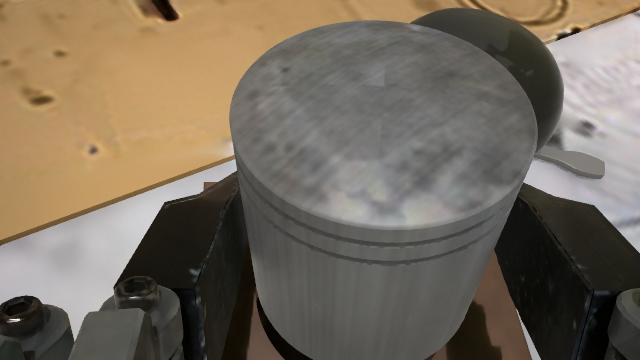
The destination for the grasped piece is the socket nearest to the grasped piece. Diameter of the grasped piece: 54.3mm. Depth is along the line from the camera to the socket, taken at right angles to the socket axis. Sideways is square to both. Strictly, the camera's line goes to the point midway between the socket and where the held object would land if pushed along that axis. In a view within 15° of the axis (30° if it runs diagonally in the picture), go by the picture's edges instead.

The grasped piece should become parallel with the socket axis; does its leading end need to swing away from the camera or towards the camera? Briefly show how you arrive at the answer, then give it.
If it were straight, the grasped piece would be seen about 29° from end-on
It's seen about 32° from end-on
Its tail end leans 32 - 29 = 3° away from the camera, so its leading end points towards the camera
=> Away
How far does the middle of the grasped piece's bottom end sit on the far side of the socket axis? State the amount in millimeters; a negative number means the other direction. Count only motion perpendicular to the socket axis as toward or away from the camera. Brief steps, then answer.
Leading end at (362, 267), socket at (353, 290)
Gap along the axis ≈ 20.0 mm
Pushed straight in, it lands at (349, 299)
Its miss has a component of 9.5 px towards the camera
Scale that way ≈ 3.22 px/mm
Offset = 9.5 / 3.22 = 3.0 mm
=> -3.0
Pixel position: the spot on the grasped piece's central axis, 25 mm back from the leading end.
(370, 205)
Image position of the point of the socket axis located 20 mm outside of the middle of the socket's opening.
(367, 258)
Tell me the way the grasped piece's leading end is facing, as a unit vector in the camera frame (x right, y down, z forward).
[0.00, 0.66, 0.75]
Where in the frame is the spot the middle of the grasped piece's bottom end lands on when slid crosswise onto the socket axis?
(367, 258)
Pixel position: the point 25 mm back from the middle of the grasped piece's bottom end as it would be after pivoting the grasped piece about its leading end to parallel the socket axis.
(385, 215)
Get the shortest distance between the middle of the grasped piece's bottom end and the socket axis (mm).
3.0
